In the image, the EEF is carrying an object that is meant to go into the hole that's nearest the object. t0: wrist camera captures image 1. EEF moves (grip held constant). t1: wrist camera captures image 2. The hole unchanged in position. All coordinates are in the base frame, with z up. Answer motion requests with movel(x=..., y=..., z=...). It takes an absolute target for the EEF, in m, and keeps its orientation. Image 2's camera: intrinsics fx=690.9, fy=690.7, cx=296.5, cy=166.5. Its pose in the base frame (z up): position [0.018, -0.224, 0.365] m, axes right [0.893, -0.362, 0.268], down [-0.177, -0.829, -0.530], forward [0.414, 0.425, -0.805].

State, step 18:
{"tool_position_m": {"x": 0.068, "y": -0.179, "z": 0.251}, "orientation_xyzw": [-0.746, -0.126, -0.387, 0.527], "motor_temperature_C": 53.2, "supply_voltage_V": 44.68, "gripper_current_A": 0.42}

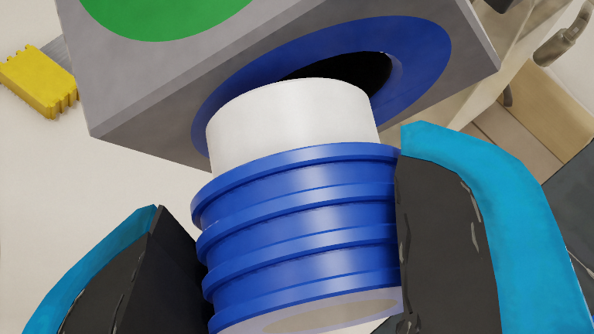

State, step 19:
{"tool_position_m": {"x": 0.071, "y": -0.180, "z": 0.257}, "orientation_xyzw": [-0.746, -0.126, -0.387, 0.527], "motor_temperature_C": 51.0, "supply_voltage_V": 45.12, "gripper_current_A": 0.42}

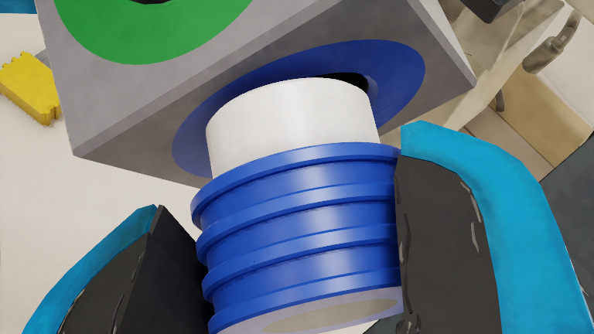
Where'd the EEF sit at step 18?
{"x": 0.068, "y": -0.179, "z": 0.251}
